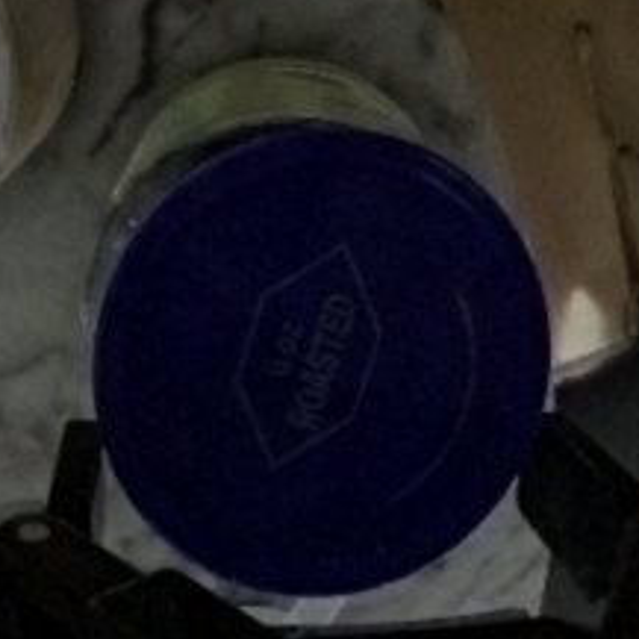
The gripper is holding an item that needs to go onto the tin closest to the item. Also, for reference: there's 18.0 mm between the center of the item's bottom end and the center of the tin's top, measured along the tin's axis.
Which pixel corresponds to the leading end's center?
(329, 367)

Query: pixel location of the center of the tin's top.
(284, 322)

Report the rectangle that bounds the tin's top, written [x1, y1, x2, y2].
[79, 116, 491, 486]

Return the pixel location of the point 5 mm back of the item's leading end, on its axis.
(336, 372)

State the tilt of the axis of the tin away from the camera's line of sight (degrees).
27°

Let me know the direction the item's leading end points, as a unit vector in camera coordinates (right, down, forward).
[-0.04, -0.07, 1.00]

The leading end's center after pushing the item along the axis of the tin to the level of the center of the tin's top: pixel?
(325, 322)

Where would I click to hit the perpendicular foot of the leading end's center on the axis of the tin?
(285, 366)

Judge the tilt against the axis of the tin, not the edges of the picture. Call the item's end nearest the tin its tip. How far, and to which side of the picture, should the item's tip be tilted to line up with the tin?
13° to the right

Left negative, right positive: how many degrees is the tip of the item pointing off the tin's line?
-13°

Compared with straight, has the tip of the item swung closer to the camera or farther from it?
farther

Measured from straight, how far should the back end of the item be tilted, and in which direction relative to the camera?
20°, away from the camera
